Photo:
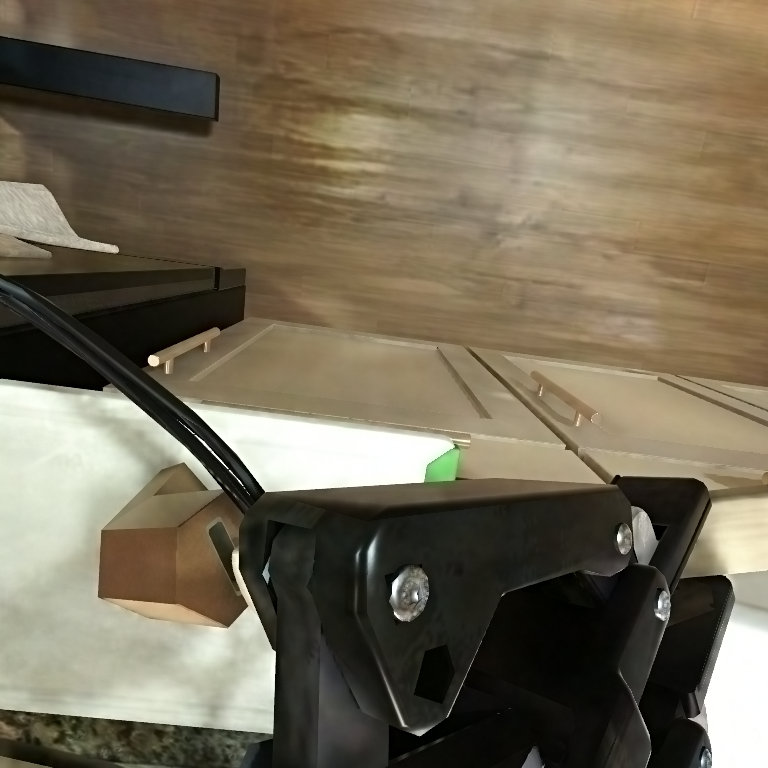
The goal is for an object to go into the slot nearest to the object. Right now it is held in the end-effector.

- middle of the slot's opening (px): [228, 556]
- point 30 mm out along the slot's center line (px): [285, 557]
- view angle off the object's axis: 49 deg
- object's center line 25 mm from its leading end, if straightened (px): [291, 583]
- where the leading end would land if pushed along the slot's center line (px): [219, 580]
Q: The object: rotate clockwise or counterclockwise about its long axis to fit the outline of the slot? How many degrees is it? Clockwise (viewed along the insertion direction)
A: 4 deg counterclockwise
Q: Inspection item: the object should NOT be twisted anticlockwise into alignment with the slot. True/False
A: False
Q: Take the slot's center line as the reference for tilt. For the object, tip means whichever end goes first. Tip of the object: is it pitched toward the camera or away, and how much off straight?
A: Toward, 8°
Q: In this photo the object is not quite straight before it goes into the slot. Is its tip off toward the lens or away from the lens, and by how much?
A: Toward the lens, 8°
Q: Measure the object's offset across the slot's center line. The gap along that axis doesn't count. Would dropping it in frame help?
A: No
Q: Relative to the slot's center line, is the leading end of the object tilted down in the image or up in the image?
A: down
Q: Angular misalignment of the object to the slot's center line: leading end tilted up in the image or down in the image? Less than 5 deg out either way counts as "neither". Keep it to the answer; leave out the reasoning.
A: down
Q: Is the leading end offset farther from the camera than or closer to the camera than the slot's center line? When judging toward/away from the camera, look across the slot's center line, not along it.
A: closer
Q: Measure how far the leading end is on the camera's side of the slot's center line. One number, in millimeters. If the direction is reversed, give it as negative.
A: +3.0
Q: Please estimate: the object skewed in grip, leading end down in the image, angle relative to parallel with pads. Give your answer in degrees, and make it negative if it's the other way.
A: -2
